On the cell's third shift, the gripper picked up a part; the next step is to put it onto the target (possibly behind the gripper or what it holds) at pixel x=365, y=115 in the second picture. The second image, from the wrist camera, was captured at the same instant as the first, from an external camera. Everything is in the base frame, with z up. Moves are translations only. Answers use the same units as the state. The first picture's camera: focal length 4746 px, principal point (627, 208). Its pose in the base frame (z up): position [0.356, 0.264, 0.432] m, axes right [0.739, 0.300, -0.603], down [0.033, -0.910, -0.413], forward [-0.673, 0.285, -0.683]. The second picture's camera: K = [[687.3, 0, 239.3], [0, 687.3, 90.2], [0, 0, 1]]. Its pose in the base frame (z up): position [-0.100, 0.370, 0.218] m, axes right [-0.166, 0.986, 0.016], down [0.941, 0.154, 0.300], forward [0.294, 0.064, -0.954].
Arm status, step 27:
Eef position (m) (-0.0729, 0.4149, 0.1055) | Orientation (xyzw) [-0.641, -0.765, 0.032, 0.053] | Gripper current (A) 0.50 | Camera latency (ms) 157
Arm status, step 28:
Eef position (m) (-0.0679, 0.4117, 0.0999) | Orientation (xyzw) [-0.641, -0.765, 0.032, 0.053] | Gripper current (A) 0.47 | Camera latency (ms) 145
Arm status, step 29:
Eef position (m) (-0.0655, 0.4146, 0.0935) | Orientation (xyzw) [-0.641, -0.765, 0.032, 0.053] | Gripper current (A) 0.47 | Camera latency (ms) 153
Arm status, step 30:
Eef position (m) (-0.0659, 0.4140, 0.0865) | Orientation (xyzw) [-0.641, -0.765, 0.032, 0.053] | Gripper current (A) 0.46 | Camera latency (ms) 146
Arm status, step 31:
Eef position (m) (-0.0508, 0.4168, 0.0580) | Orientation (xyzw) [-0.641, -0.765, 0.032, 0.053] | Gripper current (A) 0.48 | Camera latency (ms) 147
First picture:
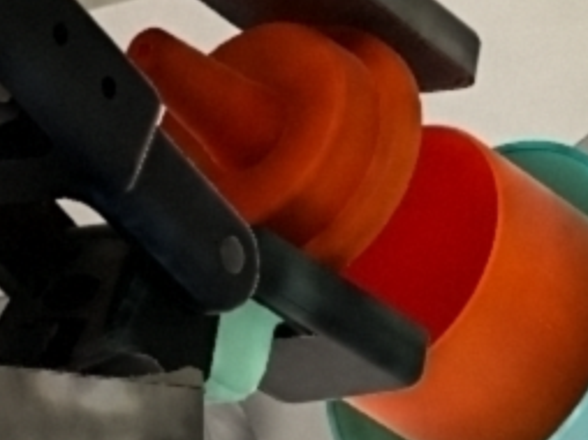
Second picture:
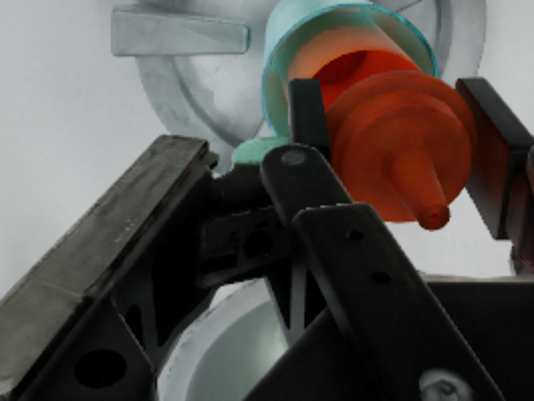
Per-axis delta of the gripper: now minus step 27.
(0.0221, 0.0019, -0.0475)
